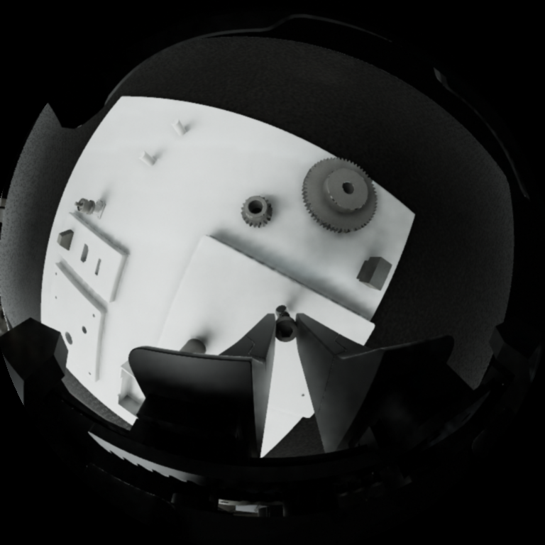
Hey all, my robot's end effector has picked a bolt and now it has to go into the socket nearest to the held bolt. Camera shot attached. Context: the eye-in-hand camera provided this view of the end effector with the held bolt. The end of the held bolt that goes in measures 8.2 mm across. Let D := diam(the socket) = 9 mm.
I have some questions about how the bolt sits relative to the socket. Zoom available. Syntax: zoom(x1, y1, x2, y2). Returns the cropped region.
zoom(220, 280, 320, 380)
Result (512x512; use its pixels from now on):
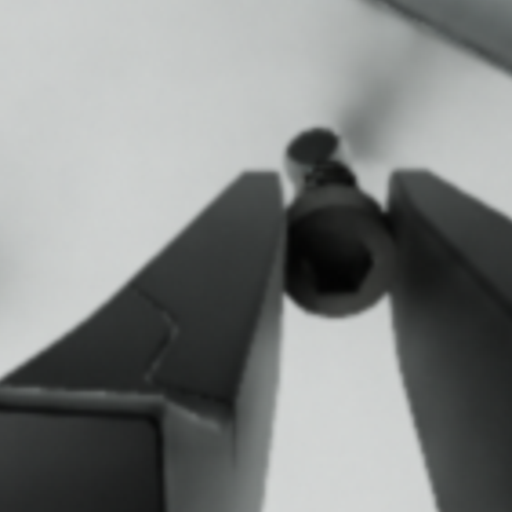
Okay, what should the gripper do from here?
Tilt the bolt's back end 2° to the right and 2° away from the viewer, pivoting on its leading end. Shift the bolt 1.9 mm toward the viewer. Then guide it straight in.
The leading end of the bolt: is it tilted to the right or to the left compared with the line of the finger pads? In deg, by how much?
Right, 3°
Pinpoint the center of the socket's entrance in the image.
(317,160)
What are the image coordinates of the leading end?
(326,189)
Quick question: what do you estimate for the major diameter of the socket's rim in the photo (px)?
66 px
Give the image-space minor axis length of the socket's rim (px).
63 px
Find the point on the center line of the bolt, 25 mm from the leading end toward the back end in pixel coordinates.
(335,252)
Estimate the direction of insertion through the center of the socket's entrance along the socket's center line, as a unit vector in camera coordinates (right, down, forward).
[-0.03, -0.07, 1.00]
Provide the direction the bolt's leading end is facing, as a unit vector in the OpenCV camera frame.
[0.02, -0.05, 1.00]
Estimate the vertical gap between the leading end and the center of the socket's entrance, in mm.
7.4 mm
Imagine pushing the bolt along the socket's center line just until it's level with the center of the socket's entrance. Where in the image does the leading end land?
(321,173)
